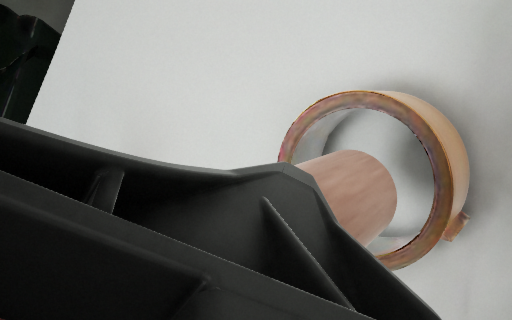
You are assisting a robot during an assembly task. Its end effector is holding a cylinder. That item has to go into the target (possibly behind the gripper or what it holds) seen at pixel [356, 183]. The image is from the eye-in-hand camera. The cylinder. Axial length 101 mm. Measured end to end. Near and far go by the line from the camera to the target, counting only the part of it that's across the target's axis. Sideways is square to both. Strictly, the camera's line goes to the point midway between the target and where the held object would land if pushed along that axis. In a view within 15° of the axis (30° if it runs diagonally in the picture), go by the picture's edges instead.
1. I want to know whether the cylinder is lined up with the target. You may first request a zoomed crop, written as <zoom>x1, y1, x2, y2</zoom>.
<zoom>202, 0, 512, 310</zoom>
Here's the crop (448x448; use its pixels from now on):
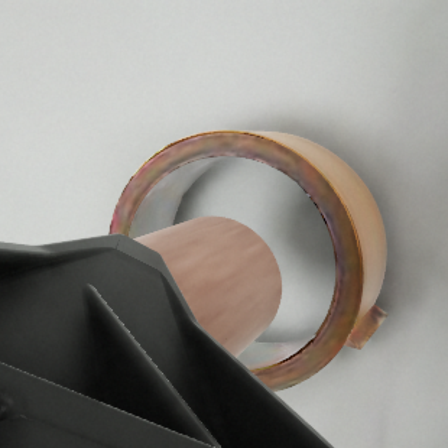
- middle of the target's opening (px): (223, 265)
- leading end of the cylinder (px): (215, 281)
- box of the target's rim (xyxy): [127, 156, 337, 371]
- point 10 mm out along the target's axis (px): (212, 270)
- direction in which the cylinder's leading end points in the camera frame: [0.53, -0.14, 0.84]
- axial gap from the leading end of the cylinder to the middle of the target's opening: 0.021 m
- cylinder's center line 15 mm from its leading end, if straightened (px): (197, 290)
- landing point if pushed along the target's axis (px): (237, 270)
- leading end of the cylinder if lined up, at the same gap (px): (200, 276)

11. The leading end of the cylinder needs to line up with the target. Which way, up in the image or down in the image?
up

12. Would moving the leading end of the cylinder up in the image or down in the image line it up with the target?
up

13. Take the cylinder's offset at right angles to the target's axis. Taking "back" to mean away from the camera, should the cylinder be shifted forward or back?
back

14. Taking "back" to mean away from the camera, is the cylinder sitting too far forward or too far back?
too far forward
